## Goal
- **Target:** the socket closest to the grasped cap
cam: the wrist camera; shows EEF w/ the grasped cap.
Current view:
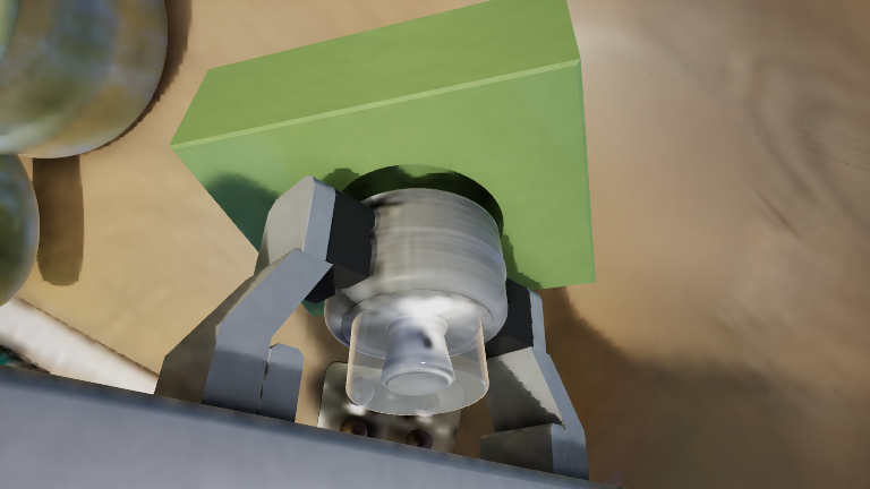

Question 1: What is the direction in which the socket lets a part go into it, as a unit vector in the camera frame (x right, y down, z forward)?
[0.03, -0.78, 0.63]
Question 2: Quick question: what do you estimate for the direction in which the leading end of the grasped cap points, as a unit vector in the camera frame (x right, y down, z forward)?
[-0.04, -0.82, 0.58]
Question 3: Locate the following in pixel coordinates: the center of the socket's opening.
[417, 227]
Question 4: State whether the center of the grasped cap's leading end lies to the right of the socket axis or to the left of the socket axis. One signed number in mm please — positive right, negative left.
-0.3
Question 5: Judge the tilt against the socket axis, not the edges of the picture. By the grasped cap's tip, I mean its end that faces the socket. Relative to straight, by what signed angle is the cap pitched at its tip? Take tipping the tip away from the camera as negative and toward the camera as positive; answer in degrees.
+3°
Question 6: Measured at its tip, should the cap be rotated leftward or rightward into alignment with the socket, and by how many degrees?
Rightward, 5°
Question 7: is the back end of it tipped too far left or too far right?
right
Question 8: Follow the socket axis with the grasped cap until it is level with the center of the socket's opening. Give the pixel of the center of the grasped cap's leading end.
[416, 226]
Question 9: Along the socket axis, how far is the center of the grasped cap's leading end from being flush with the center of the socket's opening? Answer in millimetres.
4.6 mm
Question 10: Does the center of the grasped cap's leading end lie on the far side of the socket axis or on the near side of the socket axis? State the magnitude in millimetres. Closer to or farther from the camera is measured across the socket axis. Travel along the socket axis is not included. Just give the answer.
near side, 0.6 mm
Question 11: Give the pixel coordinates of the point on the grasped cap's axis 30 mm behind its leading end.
[418, 358]
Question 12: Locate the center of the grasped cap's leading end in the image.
[415, 240]
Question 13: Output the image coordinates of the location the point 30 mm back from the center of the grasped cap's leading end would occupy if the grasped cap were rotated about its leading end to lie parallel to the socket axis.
[407, 354]
